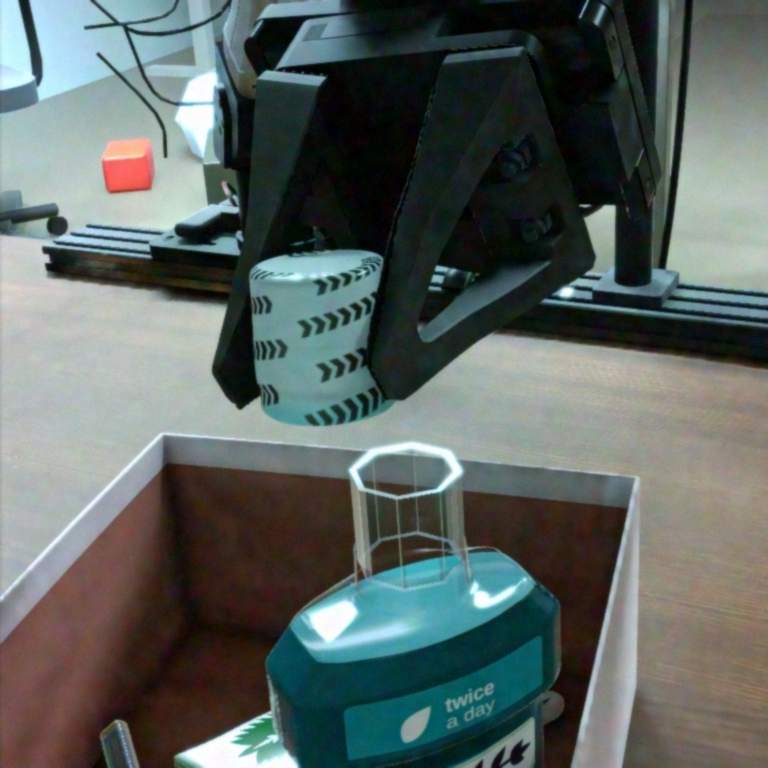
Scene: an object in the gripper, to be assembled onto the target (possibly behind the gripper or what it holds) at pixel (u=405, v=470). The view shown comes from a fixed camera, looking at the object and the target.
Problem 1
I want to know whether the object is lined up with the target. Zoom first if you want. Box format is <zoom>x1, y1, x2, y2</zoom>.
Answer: <zoom>100, 220, 450, 570</zoom>
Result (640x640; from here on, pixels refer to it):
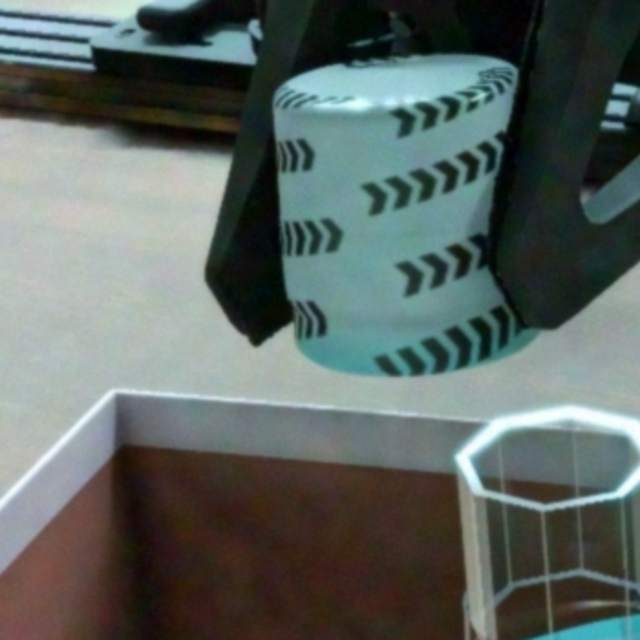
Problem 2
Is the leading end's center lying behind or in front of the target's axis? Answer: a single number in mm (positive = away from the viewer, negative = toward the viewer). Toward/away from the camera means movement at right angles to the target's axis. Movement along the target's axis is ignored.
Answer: +4.8
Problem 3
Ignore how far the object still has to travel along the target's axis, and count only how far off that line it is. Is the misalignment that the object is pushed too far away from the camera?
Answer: Yes
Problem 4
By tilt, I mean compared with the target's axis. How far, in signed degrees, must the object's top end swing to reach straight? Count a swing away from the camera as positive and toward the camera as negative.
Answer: -7.8°
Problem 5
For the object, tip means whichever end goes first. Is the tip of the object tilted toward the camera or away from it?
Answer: toward
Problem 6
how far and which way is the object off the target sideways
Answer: 16.2 mm left
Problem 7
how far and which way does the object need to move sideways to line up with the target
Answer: 16.2 mm right
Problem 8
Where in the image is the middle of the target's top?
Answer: (558, 458)
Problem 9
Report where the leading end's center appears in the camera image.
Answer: (422, 337)
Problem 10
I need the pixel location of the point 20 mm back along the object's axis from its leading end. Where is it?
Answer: (407, 185)
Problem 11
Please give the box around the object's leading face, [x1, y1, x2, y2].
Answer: [296, 298, 548, 380]
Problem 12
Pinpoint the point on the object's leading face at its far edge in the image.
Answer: (422, 299)
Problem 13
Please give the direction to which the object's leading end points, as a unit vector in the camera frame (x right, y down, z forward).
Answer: [0.08, 0.95, 0.30]
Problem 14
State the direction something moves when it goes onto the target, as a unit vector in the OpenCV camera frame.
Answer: [0.06, 0.90, 0.42]
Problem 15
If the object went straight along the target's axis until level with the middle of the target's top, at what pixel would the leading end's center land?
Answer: (432, 449)
